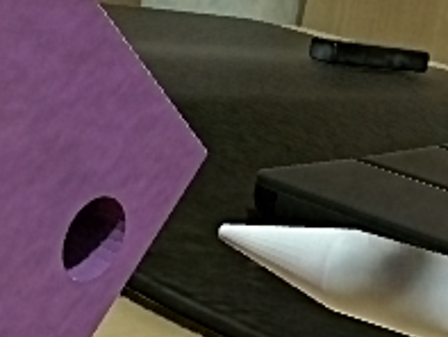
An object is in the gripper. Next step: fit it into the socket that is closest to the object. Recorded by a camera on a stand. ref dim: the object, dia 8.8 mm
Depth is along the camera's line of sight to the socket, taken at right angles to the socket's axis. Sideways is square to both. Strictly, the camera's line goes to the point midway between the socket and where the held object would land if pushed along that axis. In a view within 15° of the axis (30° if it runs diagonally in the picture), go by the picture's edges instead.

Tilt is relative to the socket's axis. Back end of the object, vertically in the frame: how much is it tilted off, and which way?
3°, up

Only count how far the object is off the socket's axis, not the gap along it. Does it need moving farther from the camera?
No.

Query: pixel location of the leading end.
(221,231)

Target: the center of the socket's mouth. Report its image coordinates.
(95,238)

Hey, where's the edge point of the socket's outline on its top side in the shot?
(113,197)

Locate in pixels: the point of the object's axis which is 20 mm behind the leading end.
(368,277)

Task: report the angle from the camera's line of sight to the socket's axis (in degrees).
51°

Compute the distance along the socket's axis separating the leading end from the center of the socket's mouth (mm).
15.6 mm

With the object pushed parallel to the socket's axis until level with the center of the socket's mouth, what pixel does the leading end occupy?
(123,192)
